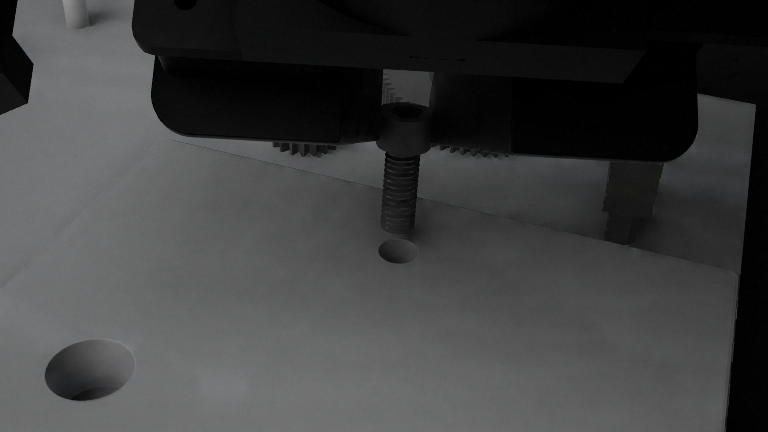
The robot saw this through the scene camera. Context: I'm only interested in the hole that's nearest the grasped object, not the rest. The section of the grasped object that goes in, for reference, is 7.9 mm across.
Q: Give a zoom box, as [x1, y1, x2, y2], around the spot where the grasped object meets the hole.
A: [320, 120, 510, 310]
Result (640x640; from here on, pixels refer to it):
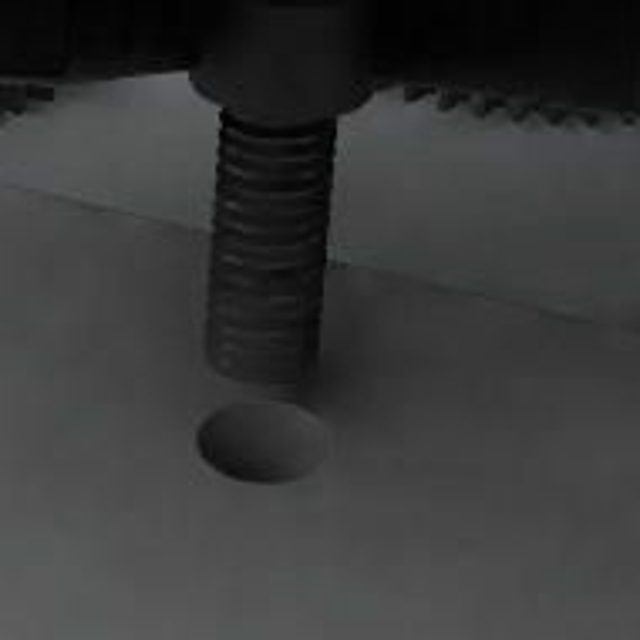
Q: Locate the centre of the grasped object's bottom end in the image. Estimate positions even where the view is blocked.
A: (259, 357)
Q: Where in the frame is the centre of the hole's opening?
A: (264, 440)
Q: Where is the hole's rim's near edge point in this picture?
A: (261, 481)
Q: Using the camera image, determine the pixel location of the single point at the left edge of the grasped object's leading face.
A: (201, 353)
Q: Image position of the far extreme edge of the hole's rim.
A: (266, 400)
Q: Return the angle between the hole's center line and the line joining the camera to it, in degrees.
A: 52
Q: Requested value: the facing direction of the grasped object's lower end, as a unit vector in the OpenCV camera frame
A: [-0.06, 0.89, 0.46]
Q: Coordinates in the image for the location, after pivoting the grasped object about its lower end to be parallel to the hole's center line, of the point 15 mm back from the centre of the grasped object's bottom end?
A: (270, 174)
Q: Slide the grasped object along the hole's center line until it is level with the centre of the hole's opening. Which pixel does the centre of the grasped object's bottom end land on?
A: (256, 409)
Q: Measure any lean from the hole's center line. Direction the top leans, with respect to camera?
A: Away from the camera.
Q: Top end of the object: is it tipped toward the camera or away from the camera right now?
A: away
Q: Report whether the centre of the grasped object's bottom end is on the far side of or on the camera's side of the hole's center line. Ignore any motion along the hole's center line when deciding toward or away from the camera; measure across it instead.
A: far side
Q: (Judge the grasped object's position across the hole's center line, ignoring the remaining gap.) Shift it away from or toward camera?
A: Toward
